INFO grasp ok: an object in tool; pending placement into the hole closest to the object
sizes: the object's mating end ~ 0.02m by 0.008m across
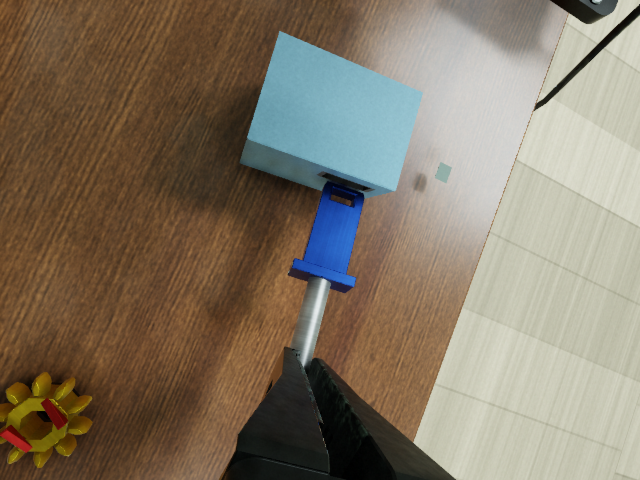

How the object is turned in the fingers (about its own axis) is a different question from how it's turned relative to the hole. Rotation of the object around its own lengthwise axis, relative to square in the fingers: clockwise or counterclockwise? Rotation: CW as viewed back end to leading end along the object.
Counterclockwise
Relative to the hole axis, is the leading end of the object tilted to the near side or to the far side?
Far side
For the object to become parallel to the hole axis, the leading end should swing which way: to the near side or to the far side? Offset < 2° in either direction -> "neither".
Near side
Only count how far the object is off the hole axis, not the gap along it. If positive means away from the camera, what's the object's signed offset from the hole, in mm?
+6.9 mm
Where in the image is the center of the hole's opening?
(345, 182)
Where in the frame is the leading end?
(344, 189)
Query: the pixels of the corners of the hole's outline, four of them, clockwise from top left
(321, 176), (326, 173), (370, 188), (363, 190)
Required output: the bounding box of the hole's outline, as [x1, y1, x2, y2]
[321, 173, 370, 190]
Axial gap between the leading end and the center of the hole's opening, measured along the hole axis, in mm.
2.2 mm
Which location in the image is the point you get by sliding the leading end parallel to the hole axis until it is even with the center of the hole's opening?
(345, 185)
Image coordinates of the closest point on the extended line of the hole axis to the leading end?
(344, 186)
